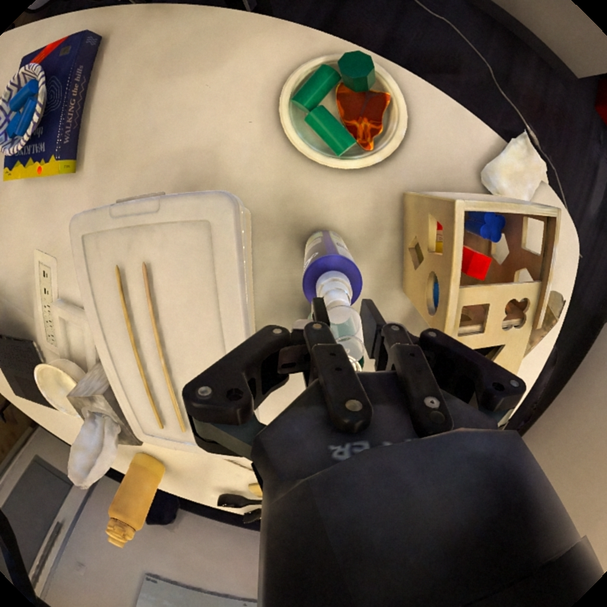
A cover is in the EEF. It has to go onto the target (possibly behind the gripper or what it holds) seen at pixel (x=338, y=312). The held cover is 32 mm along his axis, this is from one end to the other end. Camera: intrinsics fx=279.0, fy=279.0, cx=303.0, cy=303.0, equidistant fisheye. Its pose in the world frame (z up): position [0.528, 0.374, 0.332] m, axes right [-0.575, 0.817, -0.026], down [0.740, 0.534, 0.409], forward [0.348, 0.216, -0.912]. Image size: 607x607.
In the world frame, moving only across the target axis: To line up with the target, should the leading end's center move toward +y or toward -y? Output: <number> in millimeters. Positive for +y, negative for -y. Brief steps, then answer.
Move to the right ≈ -0.1 mm, along [-0.75, 0.67, 0.00]
Move away from the viewer ≈ -2.9 mm, along [0.67, 0.75, 0.00]
y: -0.1 × 0.67 + -2.9 × 0.75 = -2.2 mm
=> -2.2
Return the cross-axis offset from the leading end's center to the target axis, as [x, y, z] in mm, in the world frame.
[-1.9, -2.3, 0.0]
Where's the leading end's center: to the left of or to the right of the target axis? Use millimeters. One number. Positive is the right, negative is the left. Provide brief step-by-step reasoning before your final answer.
Leading end at (340, 323), target at (338, 312)
Gap along the axis ≈ 10.1 mm
Pushed straight on, it lands at (339, 316)
Its miss has a component of 0.2 px to the right
Scale that way ≈ 1.52 px/mm
Offset = 0.2 / 1.52 = 0.1 mm
=> 0.1
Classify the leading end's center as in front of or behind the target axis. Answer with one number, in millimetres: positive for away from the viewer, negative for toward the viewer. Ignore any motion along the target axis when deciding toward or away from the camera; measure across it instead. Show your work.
Leading end at (340, 323), target at (338, 312)
Gap along the axis ≈ 10.1 mm
Pushed straight on, it lands at (339, 316)
Its miss has a component of 4.0 px away from the viewer
Scale that way ≈ 1.36 px/mm
Offset = 4.0 / 1.36 = 2.9 mm
=> 2.9
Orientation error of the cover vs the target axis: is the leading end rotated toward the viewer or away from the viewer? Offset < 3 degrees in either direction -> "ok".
ok
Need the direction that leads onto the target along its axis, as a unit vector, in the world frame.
[0.00, 0.00, -1.00]
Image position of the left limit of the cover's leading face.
(320, 327)
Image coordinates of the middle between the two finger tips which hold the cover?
(340, 311)
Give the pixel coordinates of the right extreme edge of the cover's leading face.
(360, 319)
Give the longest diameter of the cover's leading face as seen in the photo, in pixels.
41
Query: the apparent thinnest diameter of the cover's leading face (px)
36
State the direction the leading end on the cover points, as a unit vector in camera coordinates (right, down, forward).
[0.01, -0.40, 0.92]
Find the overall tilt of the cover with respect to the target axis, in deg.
1
